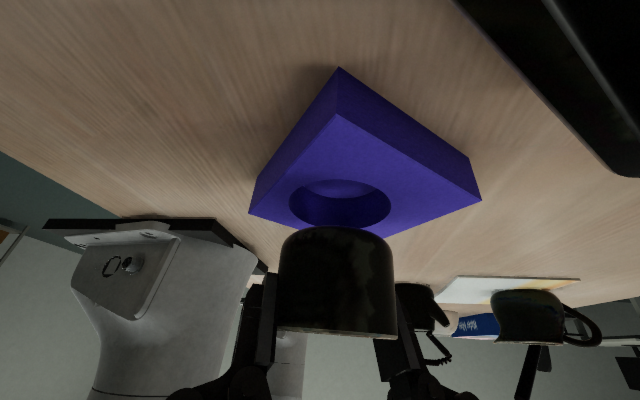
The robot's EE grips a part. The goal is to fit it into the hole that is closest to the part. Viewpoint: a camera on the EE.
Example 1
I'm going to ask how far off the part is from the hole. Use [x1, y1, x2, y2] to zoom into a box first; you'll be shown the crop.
[210, 160, 440, 390]
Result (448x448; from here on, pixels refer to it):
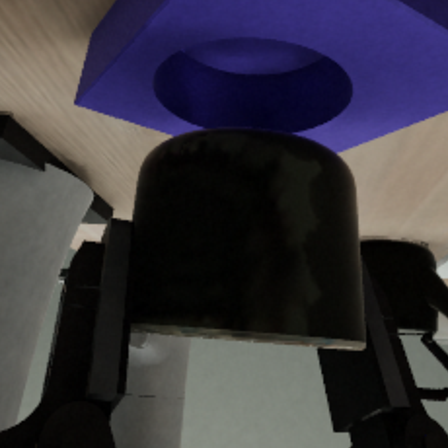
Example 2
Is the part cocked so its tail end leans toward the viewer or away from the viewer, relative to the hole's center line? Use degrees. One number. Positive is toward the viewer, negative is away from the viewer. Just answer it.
-2
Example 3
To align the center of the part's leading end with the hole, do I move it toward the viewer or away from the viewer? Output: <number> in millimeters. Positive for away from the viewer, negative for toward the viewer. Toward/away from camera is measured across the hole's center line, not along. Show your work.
Leading end at (246, 160), hole at (250, 95)
Gap along the axis ≈ 23.2 mm
Pushed straight in, it lands at (249, 88)
Its miss has a component of 6.9 px toward the viewer
Scale that way ≈ 1.6 px/mm
Offset = 6.9 / 1.6 = 4.3 mm
Final answer: +4.3
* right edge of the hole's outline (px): (351, 99)
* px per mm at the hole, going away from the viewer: 1.6
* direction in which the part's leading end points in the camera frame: [0.07, -0.87, 0.48]
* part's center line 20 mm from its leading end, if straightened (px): (243, 234)
